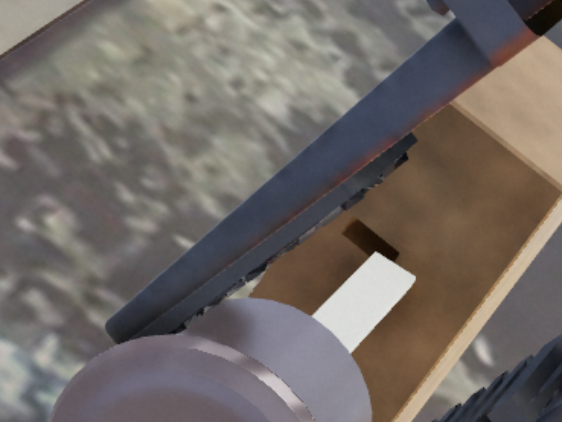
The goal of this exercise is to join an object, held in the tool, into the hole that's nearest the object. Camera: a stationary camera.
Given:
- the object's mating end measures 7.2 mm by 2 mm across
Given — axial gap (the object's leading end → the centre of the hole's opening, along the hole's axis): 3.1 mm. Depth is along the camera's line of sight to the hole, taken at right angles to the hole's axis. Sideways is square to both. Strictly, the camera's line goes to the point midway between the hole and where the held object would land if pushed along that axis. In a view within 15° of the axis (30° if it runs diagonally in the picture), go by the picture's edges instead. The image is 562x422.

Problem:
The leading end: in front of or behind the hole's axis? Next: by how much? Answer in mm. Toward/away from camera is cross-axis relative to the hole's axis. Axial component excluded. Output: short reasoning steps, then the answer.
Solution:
Leading end at [393, 269], hole at [370, 243]
Gap along the axis ≈ 3.1 mm
Pushed straight in, it lands at [401, 261]
Its miss has a component of 9.9 px toward the viewer
Scale that way ≈ 5.76 px/mm
Offset = 9.9 / 5.76 = 1.7 mm
Answer: In front, 1.7 mm
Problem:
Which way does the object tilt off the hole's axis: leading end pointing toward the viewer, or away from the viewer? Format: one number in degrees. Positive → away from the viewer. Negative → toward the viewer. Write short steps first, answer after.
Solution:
If it were straight, the object would be seen about 32° from end-on
It's seen about 24° from end-on
Its rear end leans 32 - 24 = 8° toward the viewer, so its leading end points away from the viewer
Answer: 8
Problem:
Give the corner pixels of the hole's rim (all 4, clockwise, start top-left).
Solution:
[353, 215], [400, 253], [387, 270], [340, 233]
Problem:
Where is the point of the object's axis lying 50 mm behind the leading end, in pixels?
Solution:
[287, 381]
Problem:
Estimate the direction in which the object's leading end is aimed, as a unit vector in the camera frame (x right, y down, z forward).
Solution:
[0.33, -0.25, 0.91]
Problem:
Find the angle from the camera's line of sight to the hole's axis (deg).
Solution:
32°
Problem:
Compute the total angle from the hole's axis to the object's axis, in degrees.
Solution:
8°
